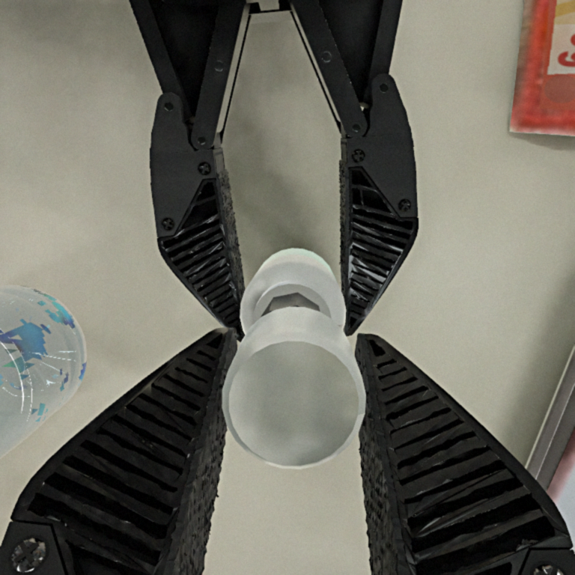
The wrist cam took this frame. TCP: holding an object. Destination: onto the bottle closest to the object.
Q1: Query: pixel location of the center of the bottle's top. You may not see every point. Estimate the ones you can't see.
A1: (290, 341)

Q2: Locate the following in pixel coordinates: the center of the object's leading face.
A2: (295, 363)

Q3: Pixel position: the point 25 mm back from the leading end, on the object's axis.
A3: (293, 401)

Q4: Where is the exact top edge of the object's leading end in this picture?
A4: (295, 306)

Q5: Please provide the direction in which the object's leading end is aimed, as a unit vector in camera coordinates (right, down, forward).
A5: [0.03, -0.14, 0.99]

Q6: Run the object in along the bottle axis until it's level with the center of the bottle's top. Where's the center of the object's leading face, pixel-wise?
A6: (296, 331)

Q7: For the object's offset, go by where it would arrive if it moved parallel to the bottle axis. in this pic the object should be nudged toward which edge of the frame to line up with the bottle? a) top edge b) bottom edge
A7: b

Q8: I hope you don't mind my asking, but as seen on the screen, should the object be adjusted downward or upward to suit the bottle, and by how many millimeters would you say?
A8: Downward, 2.8 mm

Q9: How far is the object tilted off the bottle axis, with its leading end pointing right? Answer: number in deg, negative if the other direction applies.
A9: 0

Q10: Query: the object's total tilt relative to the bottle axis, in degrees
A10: 0°
